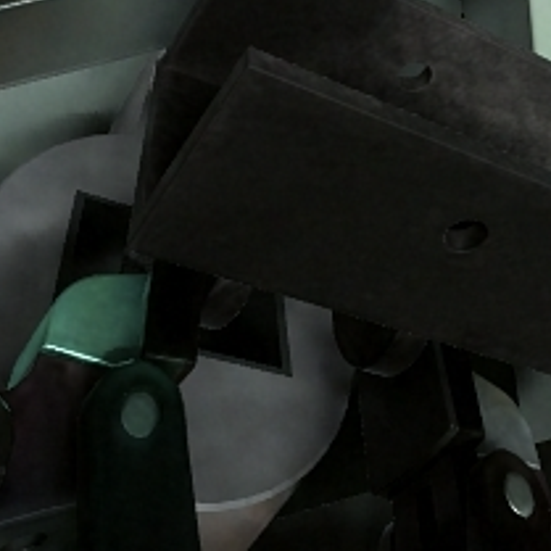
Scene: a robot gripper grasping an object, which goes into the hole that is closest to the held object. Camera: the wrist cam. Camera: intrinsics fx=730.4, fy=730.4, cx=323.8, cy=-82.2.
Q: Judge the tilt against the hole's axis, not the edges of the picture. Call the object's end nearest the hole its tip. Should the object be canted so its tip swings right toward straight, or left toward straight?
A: Right
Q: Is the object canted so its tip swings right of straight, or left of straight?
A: Left
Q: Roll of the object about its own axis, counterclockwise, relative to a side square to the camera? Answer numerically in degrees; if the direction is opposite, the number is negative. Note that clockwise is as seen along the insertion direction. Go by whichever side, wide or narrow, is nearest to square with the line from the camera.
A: 36
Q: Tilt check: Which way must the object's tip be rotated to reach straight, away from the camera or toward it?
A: The tip must be rotated 3° toward the camera.
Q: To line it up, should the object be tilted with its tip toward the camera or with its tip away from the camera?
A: Tilt it 3° with its tip toward the camera.
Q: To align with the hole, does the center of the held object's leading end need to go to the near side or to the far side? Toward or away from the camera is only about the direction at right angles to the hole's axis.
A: far side
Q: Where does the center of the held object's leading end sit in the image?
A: [268, 309]
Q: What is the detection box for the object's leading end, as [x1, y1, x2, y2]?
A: [166, 250, 364, 369]
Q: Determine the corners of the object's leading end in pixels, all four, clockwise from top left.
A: [172, 250], [354, 305], [364, 369], [166, 315]
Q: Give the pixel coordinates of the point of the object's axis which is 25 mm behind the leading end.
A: [346, 212]
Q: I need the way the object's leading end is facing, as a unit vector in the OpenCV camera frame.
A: [-0.51, 0.79, 0.34]
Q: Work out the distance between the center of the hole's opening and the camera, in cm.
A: 16.2 cm
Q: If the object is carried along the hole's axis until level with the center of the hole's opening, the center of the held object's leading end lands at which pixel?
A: [217, 383]
